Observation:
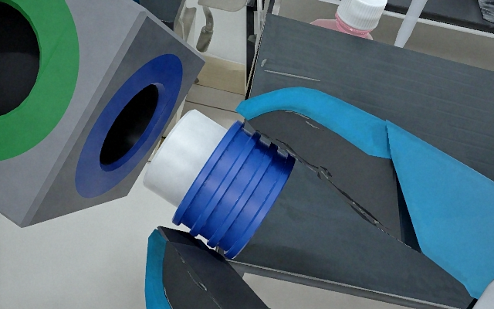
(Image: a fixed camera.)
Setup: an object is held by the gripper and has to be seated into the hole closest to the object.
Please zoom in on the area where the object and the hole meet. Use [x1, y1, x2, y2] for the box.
[50, 10, 320, 280]
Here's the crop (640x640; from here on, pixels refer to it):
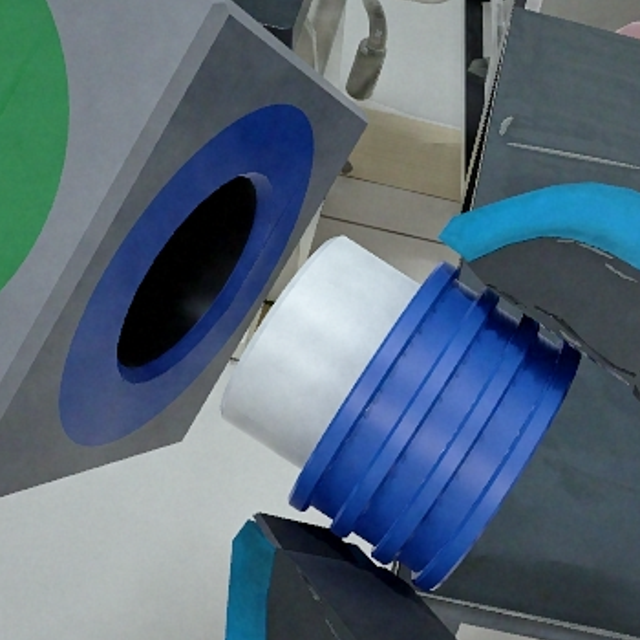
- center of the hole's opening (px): (199, 279)
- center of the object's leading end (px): (280, 324)
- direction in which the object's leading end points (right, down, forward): [-0.84, -0.54, -0.02]
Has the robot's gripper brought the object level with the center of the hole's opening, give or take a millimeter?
no
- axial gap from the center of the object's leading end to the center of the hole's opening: 13.9 mm
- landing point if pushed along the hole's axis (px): (203, 275)
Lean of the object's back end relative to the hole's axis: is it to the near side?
no
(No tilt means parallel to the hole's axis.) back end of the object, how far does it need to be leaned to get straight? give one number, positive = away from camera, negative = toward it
-6.5°
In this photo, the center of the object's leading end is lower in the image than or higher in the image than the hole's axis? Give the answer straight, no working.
higher
